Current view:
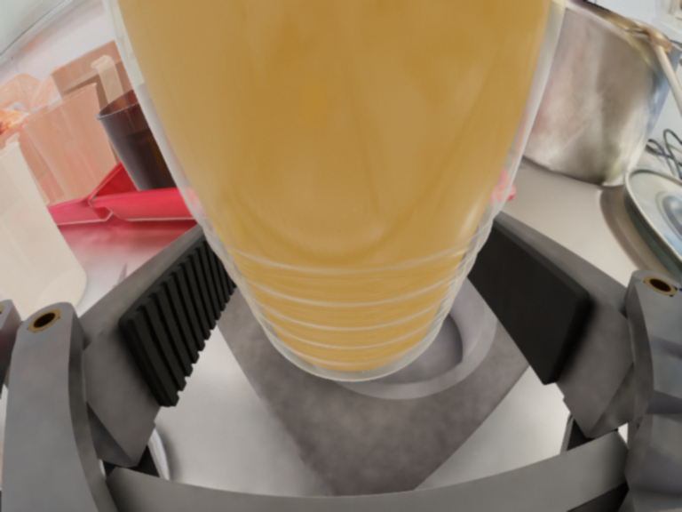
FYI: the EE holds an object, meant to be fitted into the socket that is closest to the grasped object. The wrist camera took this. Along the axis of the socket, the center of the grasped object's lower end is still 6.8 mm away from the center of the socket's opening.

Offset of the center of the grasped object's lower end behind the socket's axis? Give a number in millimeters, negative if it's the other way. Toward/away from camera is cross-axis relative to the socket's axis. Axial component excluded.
-6.5
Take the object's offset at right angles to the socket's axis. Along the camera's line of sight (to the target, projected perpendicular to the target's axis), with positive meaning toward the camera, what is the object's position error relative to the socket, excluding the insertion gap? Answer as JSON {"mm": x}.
{"mm": 6.5}
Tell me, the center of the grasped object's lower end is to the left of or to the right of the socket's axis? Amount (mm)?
Left, 16.0 mm
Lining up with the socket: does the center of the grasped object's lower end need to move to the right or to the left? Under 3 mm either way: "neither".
Right
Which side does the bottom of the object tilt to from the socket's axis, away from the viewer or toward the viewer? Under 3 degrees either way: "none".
none
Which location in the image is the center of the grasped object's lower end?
[352, 299]
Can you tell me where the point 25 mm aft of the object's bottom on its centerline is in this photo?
[350, 249]
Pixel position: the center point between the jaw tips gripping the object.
[347, 223]
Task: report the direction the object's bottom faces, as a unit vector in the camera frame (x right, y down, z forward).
[0.05, 0.69, 0.72]
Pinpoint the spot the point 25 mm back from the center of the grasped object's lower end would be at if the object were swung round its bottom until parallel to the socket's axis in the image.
[349, 248]
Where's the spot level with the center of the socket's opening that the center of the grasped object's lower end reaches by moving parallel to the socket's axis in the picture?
[352, 310]
